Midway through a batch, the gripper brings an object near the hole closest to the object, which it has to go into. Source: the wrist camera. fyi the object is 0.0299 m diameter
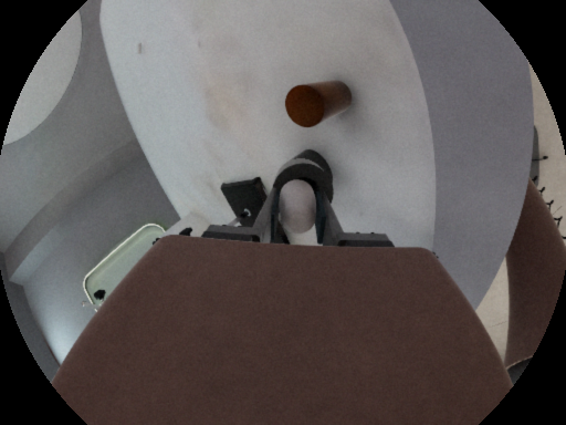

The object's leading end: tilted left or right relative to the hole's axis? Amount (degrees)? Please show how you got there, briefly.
Leading end at [297, 195]
30 mm back along its center line: [297, 212]
If it were straight, that would be at [298, 207]
The difference has a component of 1.9 px left
At about 1.36 px/mm, that's 1.9 / 1.36 = 1.4 mm
Its tail end leans asin(1.4 / 30) = 3° that way, so its leading end points right
Final answer: Right, 3°

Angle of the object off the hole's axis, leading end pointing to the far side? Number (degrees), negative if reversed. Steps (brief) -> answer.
If it were straight, the object would be seen about 17° from end-on
It's seen about 25° from end-on
Its tail end leans 25 - 17 = 8° to the far side, so its leading end points to the near side
Final answer: -8

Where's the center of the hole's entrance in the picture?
[303, 194]

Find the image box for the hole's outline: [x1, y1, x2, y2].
[285, 177, 320, 210]

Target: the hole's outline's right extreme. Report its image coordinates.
[319, 190]

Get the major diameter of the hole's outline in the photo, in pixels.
34 px

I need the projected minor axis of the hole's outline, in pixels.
33 px

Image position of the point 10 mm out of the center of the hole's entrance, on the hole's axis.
[303, 197]

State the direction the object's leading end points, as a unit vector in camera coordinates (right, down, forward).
[0.04, -0.49, 0.87]

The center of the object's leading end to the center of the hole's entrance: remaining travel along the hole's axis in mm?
Can't tell exactly from this far: roughly 0 to 15 mm. A closer look would settle it.

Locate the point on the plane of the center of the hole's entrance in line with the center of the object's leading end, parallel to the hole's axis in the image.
[296, 193]
